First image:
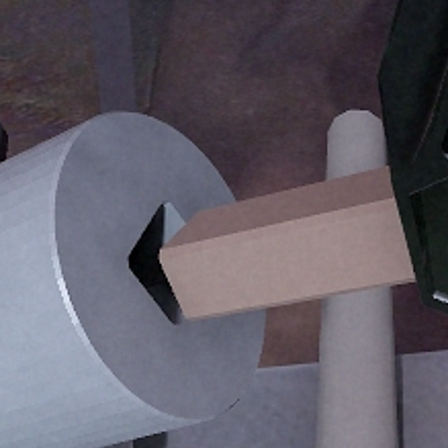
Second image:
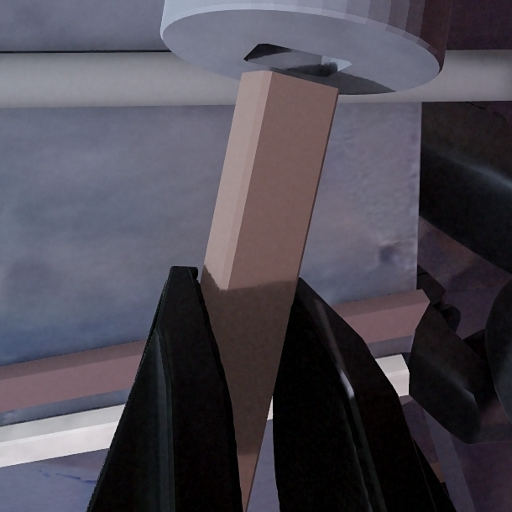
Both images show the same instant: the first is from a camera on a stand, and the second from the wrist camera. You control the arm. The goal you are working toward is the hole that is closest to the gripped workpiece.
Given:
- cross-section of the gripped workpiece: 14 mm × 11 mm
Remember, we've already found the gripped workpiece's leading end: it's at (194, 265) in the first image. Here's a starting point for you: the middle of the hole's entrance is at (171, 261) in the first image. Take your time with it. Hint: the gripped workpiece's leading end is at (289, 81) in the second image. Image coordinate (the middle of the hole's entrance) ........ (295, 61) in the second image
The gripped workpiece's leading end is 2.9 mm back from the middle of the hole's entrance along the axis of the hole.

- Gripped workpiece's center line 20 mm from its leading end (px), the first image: (322, 238)
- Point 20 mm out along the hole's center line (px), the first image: (288, 219)
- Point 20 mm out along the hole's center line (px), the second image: (276, 182)
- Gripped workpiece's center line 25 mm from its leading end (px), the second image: (259, 225)
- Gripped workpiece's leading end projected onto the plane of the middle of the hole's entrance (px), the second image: (292, 64)
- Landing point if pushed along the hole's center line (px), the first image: (178, 270)
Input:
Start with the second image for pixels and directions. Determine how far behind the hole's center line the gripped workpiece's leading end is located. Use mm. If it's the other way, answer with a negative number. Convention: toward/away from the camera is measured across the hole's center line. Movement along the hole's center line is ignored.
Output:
2
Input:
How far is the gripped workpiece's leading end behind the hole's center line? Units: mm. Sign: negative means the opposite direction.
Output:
2
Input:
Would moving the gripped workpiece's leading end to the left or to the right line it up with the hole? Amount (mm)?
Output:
0 mm
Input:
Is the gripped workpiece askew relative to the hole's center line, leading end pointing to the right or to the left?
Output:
Right
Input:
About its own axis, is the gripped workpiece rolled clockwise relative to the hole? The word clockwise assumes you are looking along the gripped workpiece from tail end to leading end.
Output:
Yes
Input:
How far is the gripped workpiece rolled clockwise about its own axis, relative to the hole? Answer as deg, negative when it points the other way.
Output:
11
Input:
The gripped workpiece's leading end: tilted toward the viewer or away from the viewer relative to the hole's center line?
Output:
Toward
